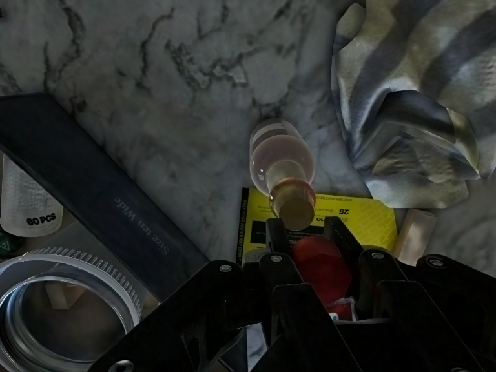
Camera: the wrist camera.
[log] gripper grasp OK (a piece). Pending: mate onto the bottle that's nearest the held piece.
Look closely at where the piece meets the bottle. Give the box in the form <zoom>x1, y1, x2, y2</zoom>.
<zoom>230, 190, 360, 320</zoom>
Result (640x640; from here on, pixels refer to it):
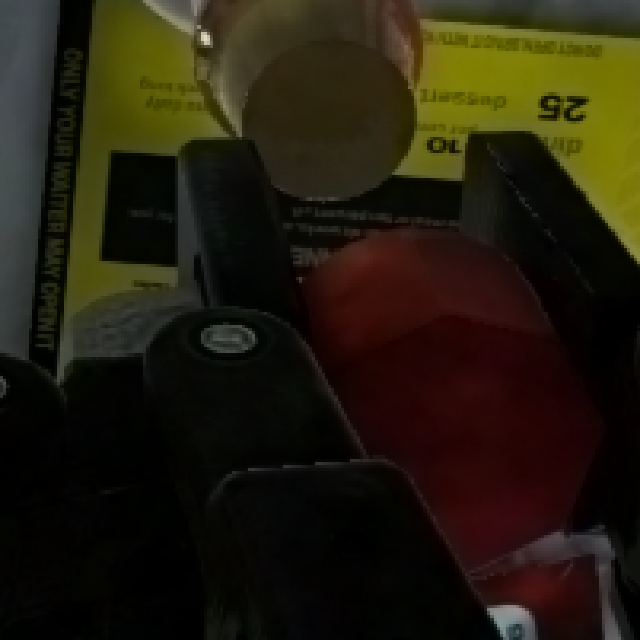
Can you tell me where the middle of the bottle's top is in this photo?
(329, 122)
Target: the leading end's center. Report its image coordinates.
(409, 351)
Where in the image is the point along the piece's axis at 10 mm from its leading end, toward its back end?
(437, 416)
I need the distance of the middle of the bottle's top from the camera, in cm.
17.9 cm
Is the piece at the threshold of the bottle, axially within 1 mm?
no
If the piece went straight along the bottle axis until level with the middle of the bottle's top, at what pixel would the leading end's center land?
(354, 177)
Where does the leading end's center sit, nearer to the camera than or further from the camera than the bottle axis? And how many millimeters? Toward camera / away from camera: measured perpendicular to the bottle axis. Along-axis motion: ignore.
6.8 mm further
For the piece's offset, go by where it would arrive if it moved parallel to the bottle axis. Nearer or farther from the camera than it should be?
farther
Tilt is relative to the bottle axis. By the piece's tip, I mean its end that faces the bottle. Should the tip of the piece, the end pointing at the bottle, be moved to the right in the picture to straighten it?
Yes
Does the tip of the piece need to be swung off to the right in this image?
Yes.
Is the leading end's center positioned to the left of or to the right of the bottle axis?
right
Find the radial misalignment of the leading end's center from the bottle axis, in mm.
6.9
